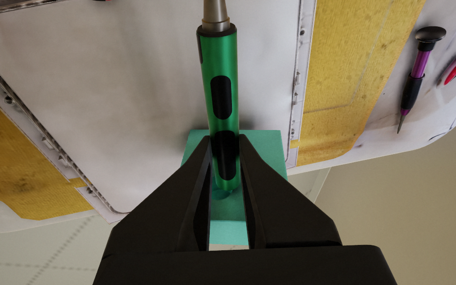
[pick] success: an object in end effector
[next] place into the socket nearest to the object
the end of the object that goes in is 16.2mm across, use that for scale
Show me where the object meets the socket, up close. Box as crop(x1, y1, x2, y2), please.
crop(160, 100, 290, 230)
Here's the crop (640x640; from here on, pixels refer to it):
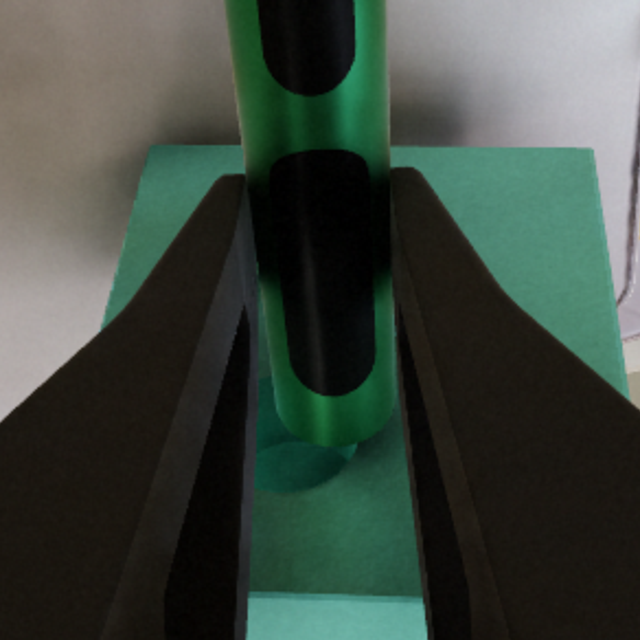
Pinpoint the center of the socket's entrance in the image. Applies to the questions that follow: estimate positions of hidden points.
[287, 430]
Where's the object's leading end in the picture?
[335, 401]
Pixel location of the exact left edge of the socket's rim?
[214, 437]
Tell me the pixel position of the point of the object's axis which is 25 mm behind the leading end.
[326, 269]
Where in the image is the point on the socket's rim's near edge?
[292, 492]
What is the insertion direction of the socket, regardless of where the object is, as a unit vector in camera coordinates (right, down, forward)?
[0.04, 0.73, 0.68]
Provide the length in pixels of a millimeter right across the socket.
7.5
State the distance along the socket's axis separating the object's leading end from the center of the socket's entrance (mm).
2.4
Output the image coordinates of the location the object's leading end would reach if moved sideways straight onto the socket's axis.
[286, 419]
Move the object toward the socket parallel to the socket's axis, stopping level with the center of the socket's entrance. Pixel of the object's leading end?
[336, 411]
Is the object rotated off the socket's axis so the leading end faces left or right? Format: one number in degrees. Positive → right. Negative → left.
0.2
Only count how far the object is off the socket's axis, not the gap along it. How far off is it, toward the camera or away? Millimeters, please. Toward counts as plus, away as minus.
-2.2 mm
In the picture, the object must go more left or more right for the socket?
More left
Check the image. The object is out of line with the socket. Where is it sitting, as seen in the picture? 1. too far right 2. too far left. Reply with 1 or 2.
1
